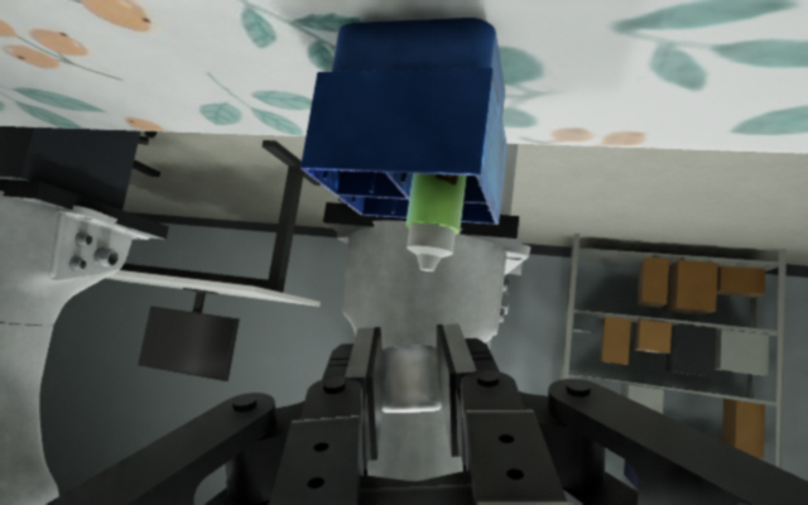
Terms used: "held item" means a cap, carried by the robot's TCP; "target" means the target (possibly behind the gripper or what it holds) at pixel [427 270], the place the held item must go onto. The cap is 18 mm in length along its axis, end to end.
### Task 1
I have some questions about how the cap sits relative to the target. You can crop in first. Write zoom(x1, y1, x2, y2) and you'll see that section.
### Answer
zoom(270, 240, 510, 480)
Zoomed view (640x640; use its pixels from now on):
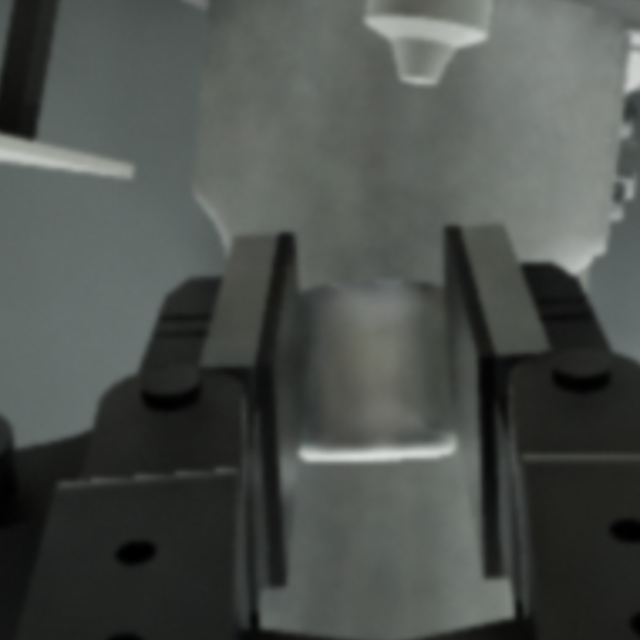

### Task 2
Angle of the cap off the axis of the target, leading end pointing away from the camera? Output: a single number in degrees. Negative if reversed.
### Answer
10

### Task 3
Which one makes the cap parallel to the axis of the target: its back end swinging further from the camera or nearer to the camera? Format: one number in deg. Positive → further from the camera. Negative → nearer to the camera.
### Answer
10

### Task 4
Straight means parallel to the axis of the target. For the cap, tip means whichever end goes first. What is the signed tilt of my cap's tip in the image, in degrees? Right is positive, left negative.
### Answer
-10°

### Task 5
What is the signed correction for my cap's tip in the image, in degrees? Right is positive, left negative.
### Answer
10°

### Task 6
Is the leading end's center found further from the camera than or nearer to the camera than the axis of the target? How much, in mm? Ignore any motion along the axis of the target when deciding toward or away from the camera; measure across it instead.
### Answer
Unclear from this view: probably between 9 mm nearer and 5 mm further. I'd look again from closer, or from another side.

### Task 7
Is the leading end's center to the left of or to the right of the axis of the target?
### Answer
Left
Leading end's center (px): (370, 293)
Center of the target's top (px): (418, 80)
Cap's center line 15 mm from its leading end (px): (376, 426)
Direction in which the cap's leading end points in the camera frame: [-0.04, -0.94, 0.33]
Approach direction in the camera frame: [0.14, -0.98, 0.16]

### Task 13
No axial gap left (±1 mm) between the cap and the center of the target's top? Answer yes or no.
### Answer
No
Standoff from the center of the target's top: 26 mm
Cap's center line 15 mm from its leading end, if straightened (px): (353, 424)
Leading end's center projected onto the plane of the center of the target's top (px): (399, 74)
